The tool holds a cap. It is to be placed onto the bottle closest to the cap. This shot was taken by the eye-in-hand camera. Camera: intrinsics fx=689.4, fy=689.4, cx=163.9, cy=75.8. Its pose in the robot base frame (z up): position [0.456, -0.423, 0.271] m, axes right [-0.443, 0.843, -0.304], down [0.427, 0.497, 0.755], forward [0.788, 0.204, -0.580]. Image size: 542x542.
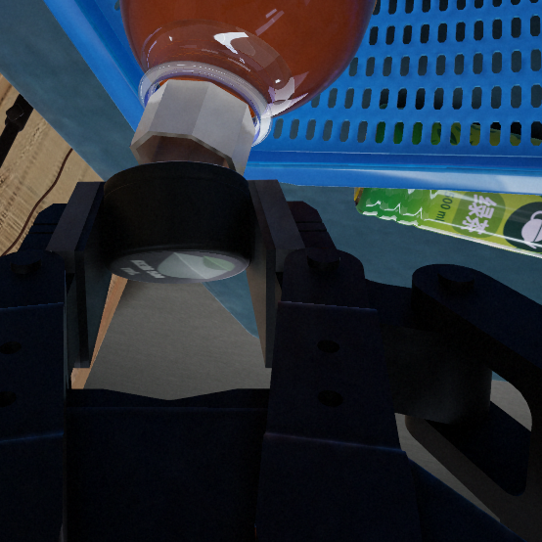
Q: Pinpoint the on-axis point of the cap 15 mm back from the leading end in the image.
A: x=177, y=258
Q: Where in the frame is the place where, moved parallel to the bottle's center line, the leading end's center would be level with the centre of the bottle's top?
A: x=183, y=165
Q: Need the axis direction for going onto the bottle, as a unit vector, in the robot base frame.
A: [0.00, 0.00, -1.00]
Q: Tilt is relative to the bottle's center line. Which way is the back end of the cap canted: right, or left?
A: It's canted right.
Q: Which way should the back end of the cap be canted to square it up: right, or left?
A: It should be canted left.
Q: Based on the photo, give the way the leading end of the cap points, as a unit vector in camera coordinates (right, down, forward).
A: [-0.01, -0.87, 0.49]
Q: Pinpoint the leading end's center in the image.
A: x=176, y=187
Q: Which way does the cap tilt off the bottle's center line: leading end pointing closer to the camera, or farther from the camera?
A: closer
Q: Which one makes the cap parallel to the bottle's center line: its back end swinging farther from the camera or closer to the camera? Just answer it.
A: closer
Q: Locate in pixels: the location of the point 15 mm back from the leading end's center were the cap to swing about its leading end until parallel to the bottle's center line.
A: x=153, y=251
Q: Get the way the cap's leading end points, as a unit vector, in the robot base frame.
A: [0.02, -0.34, -0.94]
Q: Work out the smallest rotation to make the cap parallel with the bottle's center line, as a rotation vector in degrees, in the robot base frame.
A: [20, 1, 0]
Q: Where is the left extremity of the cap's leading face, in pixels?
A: x=103, y=185
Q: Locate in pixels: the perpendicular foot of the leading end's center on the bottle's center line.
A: x=177, y=187
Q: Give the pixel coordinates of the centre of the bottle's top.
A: x=184, y=165
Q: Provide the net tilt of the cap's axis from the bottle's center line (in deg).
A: 20°
